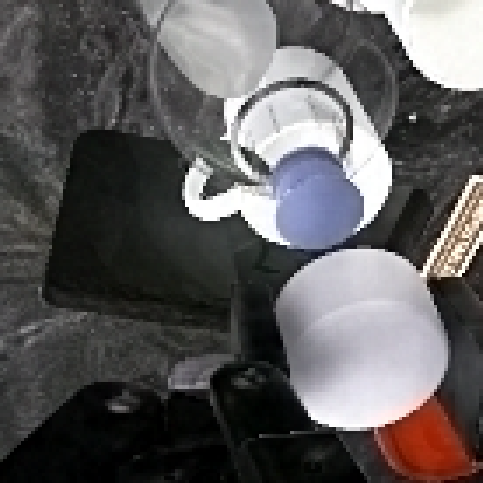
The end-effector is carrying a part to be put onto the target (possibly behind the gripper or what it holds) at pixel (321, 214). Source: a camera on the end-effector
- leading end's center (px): (352, 314)
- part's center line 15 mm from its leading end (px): (367, 362)
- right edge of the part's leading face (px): (428, 289)
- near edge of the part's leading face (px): (332, 251)
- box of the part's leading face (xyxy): [272, 247, 429, 374]
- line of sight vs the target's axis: 39.3 degrees
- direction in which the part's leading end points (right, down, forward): [-0.08, -0.46, 0.89]
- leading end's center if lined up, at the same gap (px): (348, 300)
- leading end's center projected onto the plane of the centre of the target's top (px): (324, 228)
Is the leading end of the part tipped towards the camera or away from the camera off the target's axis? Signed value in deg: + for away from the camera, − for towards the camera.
7.1
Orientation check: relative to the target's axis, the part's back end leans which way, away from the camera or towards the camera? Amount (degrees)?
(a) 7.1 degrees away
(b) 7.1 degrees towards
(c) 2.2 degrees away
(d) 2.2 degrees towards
b
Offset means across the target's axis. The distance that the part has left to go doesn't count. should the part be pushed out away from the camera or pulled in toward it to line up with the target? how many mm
pulled in toward the camera, 4.0 mm
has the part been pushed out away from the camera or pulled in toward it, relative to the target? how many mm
pushed out away from the camera, 4.0 mm
